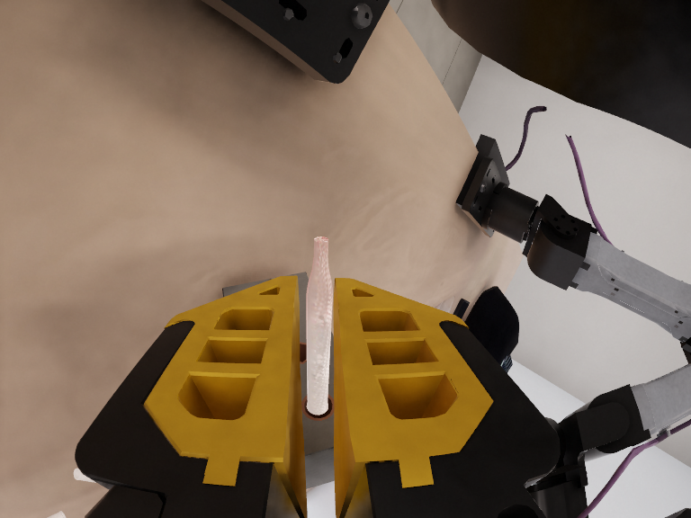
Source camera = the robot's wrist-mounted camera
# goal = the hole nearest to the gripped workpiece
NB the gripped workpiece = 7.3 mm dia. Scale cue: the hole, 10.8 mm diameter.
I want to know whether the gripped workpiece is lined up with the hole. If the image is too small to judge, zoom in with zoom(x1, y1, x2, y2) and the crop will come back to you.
zoom(230, 330, 380, 480)
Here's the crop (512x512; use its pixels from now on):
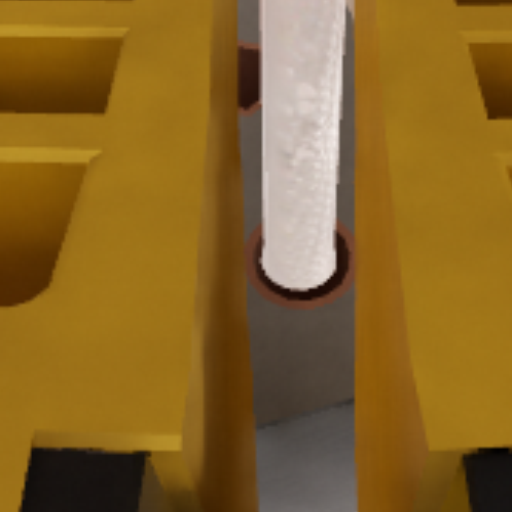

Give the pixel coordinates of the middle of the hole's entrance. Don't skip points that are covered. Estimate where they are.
(301, 258)

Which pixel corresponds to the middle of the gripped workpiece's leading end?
(298, 260)

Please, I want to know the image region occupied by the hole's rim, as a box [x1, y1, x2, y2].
[252, 216, 350, 300]

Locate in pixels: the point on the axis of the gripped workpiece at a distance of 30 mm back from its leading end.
(303, 43)

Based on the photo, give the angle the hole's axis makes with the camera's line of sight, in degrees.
27°

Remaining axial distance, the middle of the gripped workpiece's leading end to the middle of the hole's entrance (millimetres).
14.6 mm

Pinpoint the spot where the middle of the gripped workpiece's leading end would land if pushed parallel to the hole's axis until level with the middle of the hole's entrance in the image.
(300, 318)

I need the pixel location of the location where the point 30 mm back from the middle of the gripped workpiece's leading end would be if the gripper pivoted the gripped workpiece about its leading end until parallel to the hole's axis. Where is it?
(294, 90)

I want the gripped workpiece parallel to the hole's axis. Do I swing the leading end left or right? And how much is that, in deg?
Right, 1°

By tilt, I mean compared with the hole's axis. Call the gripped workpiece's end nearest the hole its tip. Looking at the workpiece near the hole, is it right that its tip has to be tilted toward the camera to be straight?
No

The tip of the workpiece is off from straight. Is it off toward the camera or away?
toward

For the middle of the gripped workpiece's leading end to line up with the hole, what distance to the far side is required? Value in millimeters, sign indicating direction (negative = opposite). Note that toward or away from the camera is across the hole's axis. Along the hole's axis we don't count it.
7.7

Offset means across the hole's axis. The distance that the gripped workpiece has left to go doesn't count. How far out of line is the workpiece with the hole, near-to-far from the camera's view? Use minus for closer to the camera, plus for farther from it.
-7.7 mm
